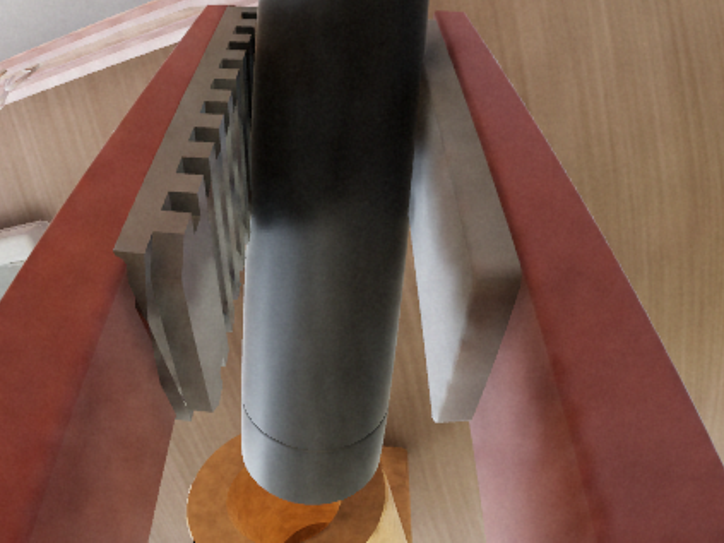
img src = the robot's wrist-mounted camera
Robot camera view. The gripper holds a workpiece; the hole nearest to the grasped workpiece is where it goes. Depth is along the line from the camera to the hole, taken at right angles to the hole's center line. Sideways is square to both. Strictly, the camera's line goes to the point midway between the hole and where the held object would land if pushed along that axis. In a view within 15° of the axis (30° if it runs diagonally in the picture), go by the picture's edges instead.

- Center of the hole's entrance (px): (283, 496)
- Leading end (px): (311, 450)
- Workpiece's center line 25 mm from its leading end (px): (318, 362)
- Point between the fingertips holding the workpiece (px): (333, 82)
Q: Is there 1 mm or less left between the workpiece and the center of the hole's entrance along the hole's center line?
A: No
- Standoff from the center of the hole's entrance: 23 mm
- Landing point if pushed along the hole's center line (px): (336, 505)
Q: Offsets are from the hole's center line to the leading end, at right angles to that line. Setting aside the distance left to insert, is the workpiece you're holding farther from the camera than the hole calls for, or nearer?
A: Nearer
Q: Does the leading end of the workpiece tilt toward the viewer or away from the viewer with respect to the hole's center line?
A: Away
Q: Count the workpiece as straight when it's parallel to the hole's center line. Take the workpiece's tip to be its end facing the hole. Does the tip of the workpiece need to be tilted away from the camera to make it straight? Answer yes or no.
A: no
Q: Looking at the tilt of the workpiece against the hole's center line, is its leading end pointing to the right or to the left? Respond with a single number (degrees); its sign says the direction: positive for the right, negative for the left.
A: -13
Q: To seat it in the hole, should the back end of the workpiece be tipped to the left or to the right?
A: left
